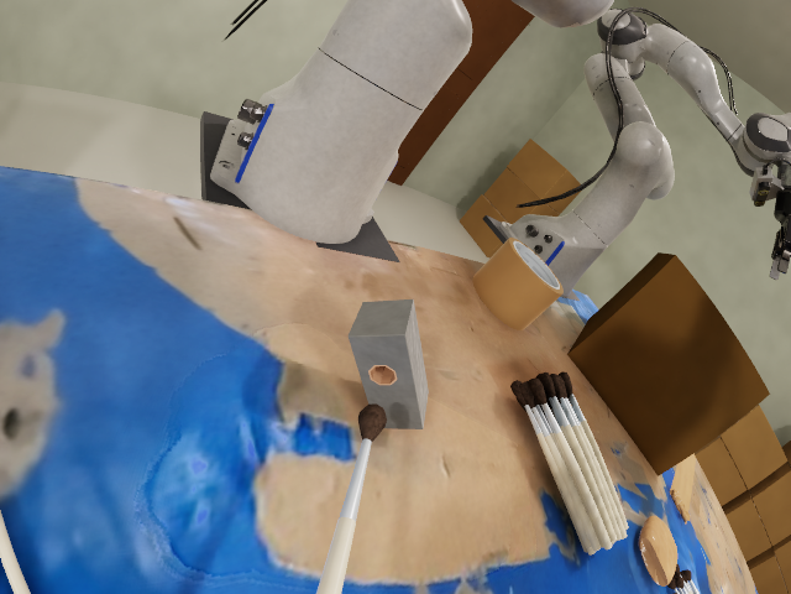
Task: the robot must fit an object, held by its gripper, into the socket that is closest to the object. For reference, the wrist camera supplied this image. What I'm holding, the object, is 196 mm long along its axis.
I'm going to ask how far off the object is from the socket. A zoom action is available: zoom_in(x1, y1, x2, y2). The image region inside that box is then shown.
zoom_in(270, 300, 490, 520)
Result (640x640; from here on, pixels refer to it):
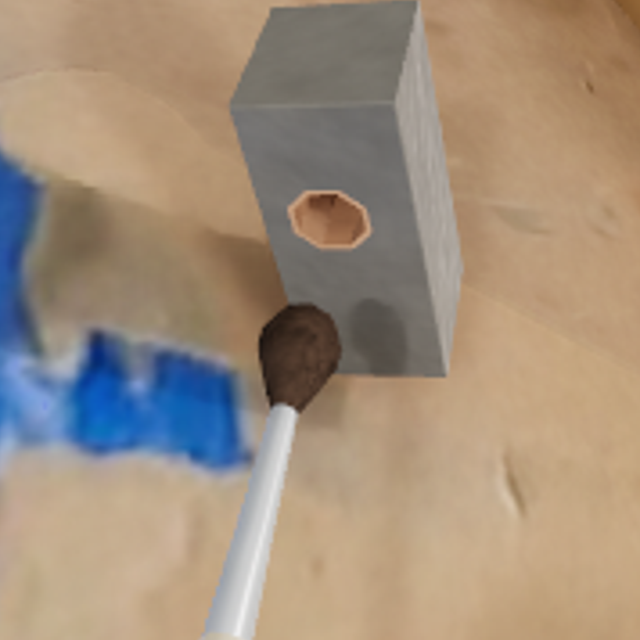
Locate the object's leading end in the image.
(307, 317)
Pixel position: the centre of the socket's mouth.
(329, 220)
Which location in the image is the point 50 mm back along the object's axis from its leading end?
(239, 590)
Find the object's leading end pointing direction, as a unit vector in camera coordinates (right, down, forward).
[0.13, -0.45, 0.88]
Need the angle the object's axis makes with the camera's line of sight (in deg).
46°
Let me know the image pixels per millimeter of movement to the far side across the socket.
3.9
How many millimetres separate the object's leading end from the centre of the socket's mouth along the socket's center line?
29.9 mm
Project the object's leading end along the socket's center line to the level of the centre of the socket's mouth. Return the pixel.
(342, 190)
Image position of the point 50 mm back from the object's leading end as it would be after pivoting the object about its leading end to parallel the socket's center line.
(227, 602)
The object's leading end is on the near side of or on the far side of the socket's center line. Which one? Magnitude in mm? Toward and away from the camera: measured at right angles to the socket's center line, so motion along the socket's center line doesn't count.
near side, 8.2 mm
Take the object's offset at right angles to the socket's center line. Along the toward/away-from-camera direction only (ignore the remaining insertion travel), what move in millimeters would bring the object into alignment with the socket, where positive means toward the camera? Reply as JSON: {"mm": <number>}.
{"mm": -8.2}
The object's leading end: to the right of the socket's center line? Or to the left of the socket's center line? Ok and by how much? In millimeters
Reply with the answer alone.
right, 0.8 mm
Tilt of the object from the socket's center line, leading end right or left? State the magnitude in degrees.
left, 1°
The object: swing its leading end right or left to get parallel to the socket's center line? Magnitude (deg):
right, 1°
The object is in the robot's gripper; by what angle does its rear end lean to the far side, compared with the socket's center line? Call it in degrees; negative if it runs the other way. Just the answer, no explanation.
-5
